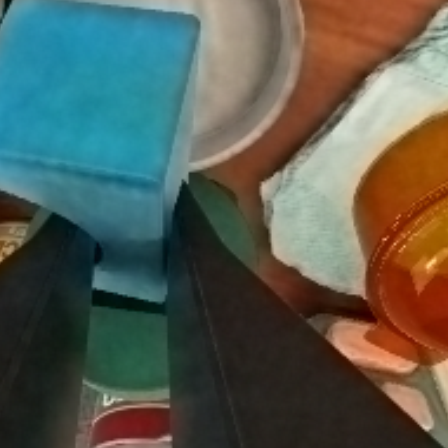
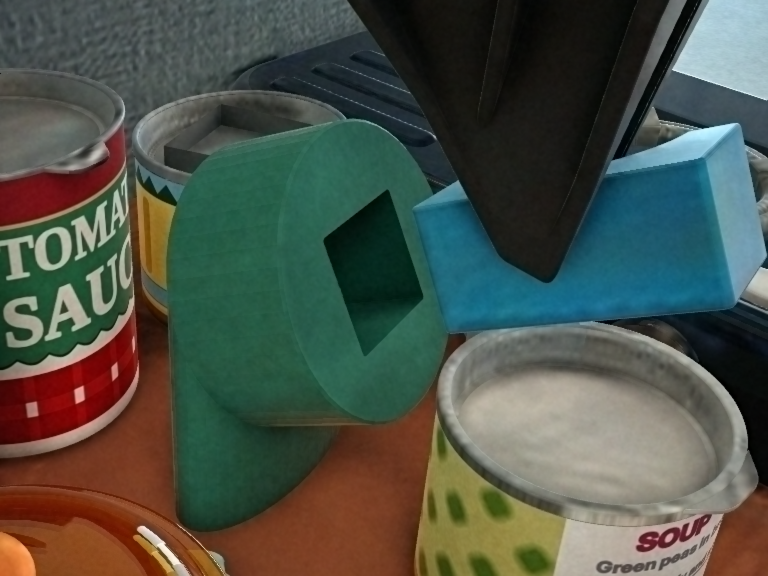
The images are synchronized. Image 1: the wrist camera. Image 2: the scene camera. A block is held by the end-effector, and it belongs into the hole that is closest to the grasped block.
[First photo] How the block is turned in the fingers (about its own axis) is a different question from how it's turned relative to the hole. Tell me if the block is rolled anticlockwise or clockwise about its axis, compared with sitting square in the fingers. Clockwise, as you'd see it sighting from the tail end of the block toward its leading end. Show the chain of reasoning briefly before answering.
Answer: Across its leading end, its midline runs from (61, 225) to (175, 248)
Square in the fingers, that would run from (59, 235) to (176, 237)
So it's rolled about 11° clockwise
Final answer: clockwise
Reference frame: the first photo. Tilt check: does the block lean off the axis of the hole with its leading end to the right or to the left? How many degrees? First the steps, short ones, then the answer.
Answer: Leading end at (117, 236)
50 mm back along its center line: (89, 125)
If it were straight, that would be at (88, 120)
The difference has a component of 0.3 px to the right
At about 6.14 px/mm, that's 0.3 / 6.14 = 0.0 mm
Its tail end leans asin(0.0 / 50) = 0° that way
Final answer: 0 degrees
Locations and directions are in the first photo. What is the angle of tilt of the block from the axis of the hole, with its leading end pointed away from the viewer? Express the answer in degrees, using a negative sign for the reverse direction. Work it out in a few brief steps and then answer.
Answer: Leading end at (117, 236)
50 mm back along its center line: (89, 125)
If it were straight, that would be at (88, 120)
The difference has a component of 5.3 px toward the viewer
At about 4.96 px/mm, that's 5.3 / 4.96 = 1.1 mm
Its tail end leans asin(1.1 / 50) = 1° that way, so its leading end points away from the viewer
Final answer: 1
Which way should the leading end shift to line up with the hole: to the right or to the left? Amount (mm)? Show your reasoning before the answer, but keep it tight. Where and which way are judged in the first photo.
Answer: Leading end at (117, 236), hole at (135, 260)
Gap along the axis ≈ 20.7 mm
Pushed straight in, it lands at (124, 263)
Its miss has a component of 11.6 px to the left
Scale that way ≈ 3.41 px/mm
Offset = 11.6 / 3.41 = 3.4 mm
Final answer: 3.4 mm right
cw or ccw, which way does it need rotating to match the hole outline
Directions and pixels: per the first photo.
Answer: ccw
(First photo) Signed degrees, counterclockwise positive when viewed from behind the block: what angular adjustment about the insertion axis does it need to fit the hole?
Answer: +5
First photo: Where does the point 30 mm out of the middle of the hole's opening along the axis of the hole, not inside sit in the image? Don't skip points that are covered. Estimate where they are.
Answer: (127, 218)
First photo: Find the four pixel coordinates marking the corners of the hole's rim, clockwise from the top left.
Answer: (93, 210), (192, 220), (183, 317), (74, 303)
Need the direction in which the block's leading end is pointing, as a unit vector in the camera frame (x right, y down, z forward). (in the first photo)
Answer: [0.09, 0.45, 0.89]
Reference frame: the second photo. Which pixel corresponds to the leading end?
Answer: (457, 250)
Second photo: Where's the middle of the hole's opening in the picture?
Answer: (376, 270)
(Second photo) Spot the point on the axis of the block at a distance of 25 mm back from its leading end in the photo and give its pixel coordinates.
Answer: (559, 236)
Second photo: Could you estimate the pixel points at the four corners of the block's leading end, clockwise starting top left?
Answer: (407, 209), (470, 171), (501, 286), (443, 335)
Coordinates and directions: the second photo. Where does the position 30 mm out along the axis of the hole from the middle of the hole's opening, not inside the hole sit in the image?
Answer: (490, 257)
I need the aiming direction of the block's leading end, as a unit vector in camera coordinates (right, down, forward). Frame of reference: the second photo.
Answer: [-0.82, 0.10, 0.56]
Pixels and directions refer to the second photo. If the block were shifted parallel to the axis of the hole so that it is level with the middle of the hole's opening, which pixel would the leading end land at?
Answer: (381, 259)
